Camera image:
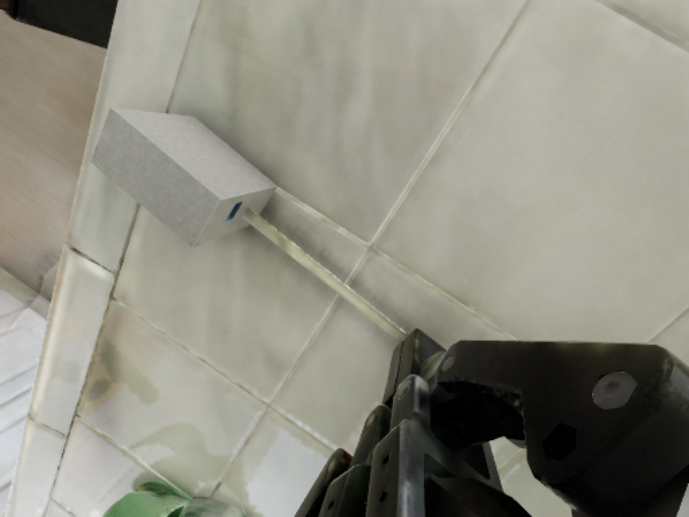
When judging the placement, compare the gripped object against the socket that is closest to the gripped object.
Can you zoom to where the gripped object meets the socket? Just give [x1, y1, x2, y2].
[170, 150, 310, 290]
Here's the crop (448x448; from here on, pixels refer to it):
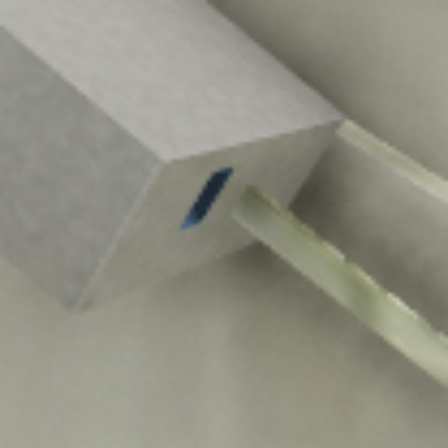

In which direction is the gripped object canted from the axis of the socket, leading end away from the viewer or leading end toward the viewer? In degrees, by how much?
2° toward

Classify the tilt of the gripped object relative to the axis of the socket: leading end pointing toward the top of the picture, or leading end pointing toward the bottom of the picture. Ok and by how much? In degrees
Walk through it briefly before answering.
Leading end at [241, 199]
20 mm back along its center line: [363, 297]
If it were straight, that would be at [360, 299]
The difference has a component of 3.8 px toward the top of the picture
At about 7.82 px/mm, that's 3.8 / 7.82 = 0.5 mm
Its back end leans asin(0.5 / 20) = 1° that way, so its leading end points toward the bottom of the picture
Answer: 1° down

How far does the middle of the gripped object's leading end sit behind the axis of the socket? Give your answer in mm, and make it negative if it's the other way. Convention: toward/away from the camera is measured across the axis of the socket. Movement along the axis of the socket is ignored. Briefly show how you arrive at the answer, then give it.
Leading end at [241, 199], socket at [206, 198]
Gap along the axis ≈ 0.5 mm
Pushed straight in, it lands at [238, 197]
Its miss has a component of 22.7 px away from the viewer
Scale that way ≈ 2.65 px/mm
Offset = 22.7 / 2.65 = 8.6 mm
Answer: 8.6

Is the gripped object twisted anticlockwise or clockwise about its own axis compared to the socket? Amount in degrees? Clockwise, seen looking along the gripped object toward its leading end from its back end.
Can't tell exactly from this view: probably between 34° clockwise and 15° anticlockwise. A closer look or another angle would help.
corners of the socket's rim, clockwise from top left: [212, 173], [234, 167], [201, 222], [178, 229]
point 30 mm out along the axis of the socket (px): [397, 357]
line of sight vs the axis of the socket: 71°
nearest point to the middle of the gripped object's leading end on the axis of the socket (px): [210, 201]
